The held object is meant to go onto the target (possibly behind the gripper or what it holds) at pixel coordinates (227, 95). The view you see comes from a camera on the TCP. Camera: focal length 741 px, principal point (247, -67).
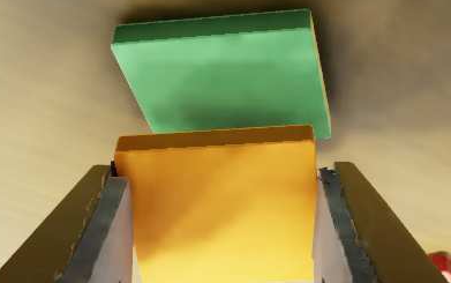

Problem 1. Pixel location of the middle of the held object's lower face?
(224, 200)

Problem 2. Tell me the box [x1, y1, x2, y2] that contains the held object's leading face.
[116, 122, 322, 269]

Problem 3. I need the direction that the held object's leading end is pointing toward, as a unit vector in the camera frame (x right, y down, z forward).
[0.01, -0.45, 0.89]

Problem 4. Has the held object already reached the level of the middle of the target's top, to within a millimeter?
No

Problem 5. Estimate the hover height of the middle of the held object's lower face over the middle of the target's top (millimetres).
9.0

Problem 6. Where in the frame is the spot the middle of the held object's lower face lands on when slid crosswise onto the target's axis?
(223, 158)

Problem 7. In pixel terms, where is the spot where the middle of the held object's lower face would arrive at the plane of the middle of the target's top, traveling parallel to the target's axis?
(228, 139)

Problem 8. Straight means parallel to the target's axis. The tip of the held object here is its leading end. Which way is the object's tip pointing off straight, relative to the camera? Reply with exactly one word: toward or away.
away

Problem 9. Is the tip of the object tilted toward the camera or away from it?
away

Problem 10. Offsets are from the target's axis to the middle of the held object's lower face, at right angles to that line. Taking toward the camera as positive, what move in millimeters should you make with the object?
11.1 mm

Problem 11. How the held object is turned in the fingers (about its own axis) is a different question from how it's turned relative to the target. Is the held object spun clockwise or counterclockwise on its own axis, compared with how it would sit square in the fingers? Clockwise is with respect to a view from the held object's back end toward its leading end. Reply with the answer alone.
Counterclockwise

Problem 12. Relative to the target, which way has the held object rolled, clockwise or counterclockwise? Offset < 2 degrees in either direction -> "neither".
Clockwise

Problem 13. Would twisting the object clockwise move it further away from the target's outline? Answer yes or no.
Yes

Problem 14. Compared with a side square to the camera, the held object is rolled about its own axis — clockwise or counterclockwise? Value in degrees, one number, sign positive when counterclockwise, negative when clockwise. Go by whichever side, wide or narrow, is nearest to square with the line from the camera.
8

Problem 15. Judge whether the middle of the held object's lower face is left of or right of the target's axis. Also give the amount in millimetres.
0.4 mm right
